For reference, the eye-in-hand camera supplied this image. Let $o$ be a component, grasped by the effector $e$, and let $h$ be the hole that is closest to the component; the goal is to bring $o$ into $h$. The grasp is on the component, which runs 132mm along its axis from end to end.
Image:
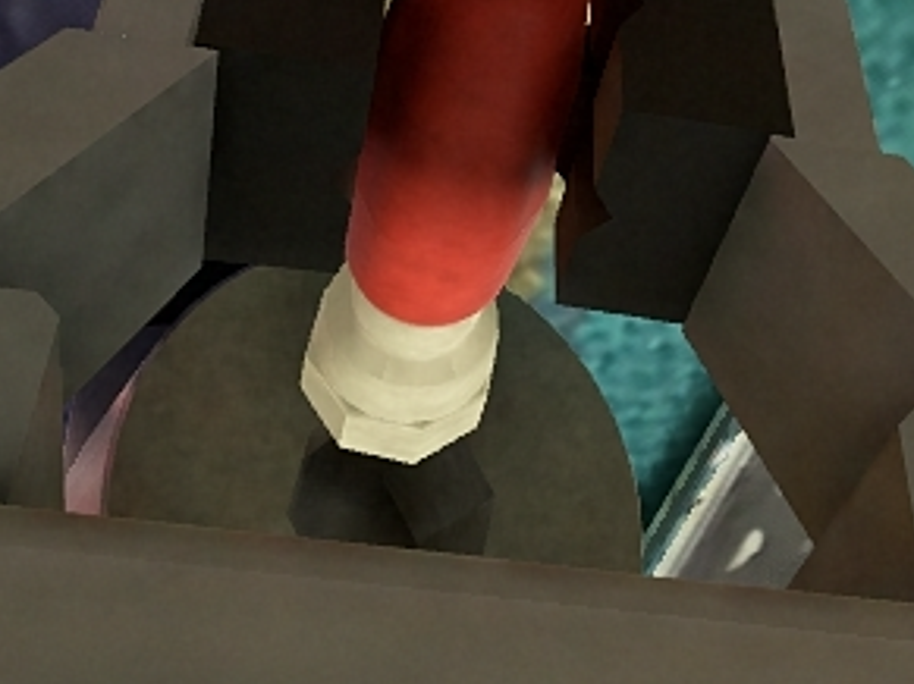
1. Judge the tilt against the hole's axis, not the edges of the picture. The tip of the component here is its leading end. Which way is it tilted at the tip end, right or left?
right

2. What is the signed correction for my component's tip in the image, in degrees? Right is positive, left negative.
-14°

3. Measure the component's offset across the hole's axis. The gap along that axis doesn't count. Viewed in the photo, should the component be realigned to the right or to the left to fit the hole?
Right

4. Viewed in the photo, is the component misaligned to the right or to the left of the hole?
Left

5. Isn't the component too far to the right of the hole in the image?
No

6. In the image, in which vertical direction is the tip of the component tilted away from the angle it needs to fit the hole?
Down

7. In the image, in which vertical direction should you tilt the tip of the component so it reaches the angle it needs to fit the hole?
Up

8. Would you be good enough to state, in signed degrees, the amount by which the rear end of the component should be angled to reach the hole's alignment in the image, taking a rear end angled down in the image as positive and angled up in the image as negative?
+9°

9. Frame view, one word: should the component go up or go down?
down
